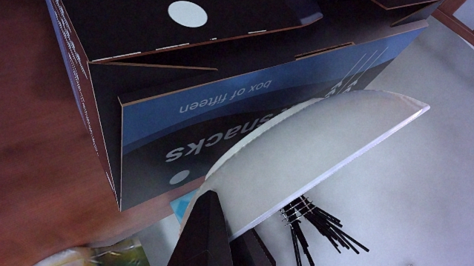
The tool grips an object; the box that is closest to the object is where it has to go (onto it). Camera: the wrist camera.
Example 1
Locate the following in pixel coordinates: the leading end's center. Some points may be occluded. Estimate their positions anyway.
(267, 145)
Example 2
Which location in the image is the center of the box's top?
(282, 115)
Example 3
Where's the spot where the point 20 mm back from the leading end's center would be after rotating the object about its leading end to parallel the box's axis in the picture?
(283, 169)
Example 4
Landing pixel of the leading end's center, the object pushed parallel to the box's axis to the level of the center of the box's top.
(259, 132)
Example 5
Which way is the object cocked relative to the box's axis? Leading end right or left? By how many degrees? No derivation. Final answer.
1° left
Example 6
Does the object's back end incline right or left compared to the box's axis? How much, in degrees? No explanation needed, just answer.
1° right
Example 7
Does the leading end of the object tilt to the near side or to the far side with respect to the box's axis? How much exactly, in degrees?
1° to the near side
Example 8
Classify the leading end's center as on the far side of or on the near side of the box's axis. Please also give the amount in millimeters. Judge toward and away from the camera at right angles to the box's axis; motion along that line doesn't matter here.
Unclear from this view: probably between 0.0 mm and 11.0 mm to the far side. A closer look or another angle would help.
